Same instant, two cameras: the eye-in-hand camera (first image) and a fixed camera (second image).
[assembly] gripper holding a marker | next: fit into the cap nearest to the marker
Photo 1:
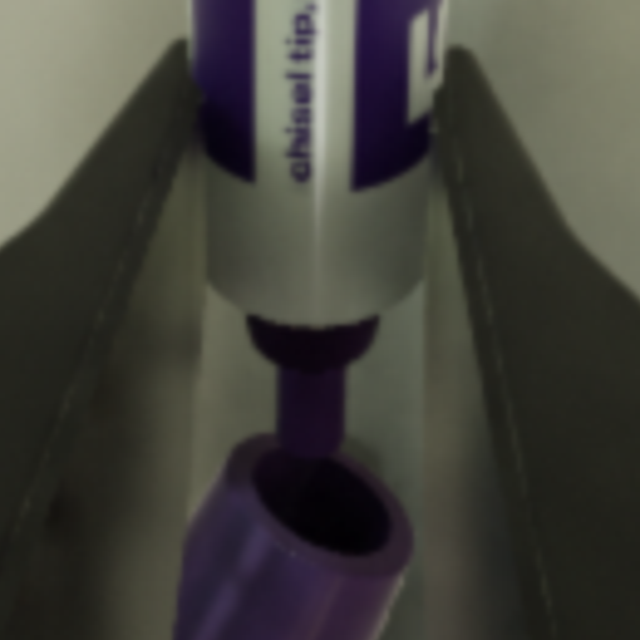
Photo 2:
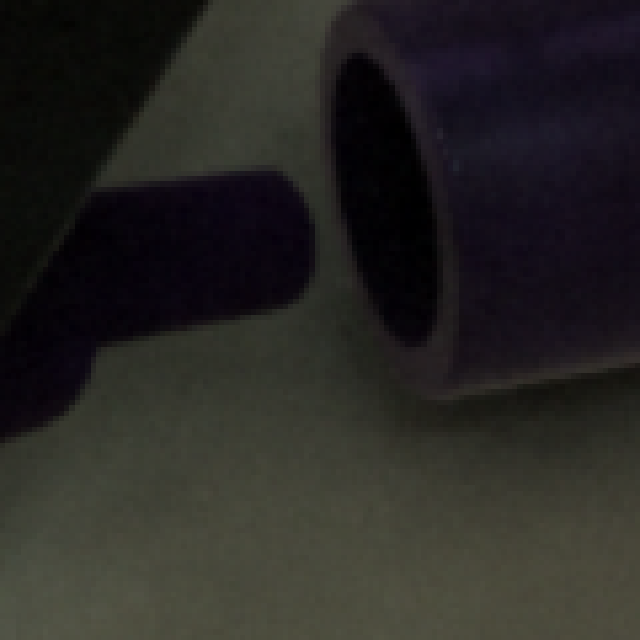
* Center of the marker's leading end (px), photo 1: [310, 453]
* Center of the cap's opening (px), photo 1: [322, 500]
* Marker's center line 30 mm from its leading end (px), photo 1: [316, 117]
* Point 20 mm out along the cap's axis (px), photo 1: [437, 276]
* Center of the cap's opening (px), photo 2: [383, 201]
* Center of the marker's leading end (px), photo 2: [311, 231]
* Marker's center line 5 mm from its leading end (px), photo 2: [196, 250]
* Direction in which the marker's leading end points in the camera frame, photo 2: [0.57, -0.09, 0.82]
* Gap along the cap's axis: 4 mm
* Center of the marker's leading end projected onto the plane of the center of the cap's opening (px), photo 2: [406, 210]
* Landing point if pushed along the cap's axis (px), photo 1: [290, 492]
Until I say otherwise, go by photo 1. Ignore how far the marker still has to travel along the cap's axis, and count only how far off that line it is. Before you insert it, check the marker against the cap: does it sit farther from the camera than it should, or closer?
Closer
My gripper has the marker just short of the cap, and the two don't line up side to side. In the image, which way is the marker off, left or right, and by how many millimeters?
Left, 2 mm
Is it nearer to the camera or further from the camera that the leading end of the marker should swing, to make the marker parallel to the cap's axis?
Nearer
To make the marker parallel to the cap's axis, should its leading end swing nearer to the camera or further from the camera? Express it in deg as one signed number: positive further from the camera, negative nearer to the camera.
-18
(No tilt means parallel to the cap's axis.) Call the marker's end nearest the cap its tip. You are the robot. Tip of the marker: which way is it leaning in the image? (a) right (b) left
a
